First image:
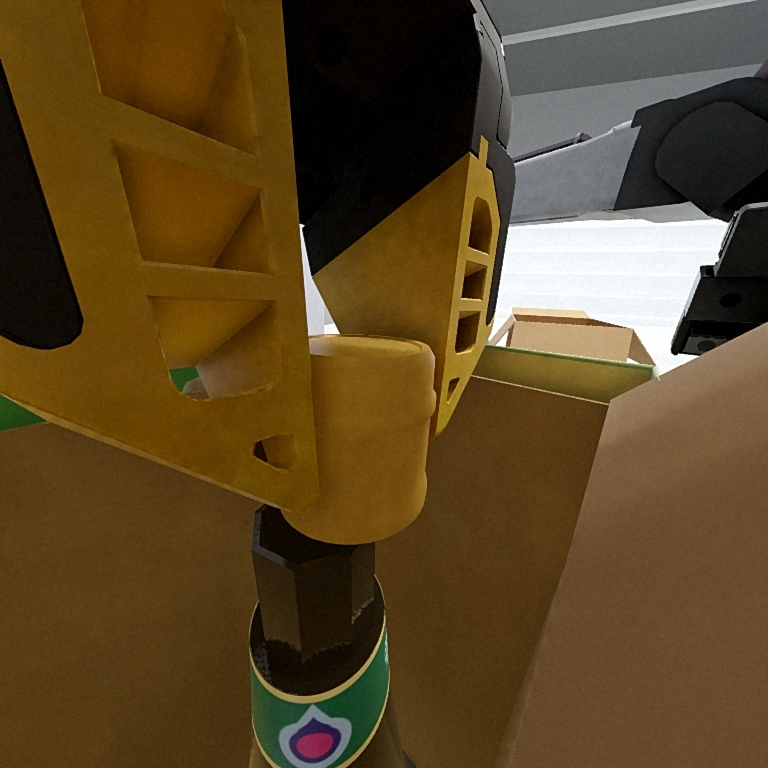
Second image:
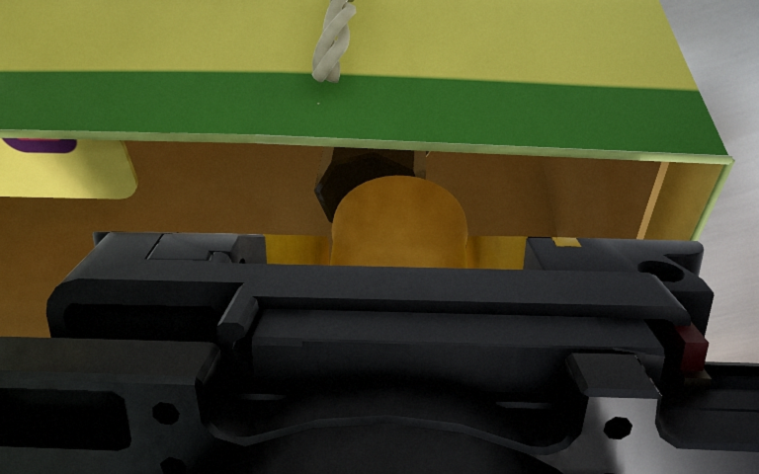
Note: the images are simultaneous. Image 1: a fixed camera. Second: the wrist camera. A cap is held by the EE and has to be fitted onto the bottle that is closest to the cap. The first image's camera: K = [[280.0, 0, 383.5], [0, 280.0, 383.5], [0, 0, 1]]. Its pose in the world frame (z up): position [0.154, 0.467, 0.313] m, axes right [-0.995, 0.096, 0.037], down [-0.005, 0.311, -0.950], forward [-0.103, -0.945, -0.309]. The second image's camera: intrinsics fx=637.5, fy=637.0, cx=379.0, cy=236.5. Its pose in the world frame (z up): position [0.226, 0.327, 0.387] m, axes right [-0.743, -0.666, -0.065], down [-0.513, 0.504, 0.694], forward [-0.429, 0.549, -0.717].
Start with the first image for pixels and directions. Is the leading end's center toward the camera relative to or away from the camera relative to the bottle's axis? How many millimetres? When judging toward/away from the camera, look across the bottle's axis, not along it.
Away, 1.1 mm
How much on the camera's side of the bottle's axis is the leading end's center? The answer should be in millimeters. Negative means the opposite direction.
-1.1
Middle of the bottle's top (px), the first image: (315, 514)
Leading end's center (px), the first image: (353, 485)
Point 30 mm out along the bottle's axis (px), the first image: (309, 393)
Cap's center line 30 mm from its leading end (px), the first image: (355, 361)
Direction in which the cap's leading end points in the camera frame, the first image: [-0.04, 0.96, 0.29]
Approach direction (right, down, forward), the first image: [-0.04, 0.95, 0.31]
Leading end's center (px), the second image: (399, 227)
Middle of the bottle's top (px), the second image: (369, 197)
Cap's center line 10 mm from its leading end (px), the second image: (398, 255)
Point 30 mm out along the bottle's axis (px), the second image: (359, 284)
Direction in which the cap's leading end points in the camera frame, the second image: [0.04, -0.69, 0.73]
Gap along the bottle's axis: 6.1 mm
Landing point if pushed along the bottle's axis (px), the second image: (400, 211)
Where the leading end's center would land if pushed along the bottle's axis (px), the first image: (353, 506)
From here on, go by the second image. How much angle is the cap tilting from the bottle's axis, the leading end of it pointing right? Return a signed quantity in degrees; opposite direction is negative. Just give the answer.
-1
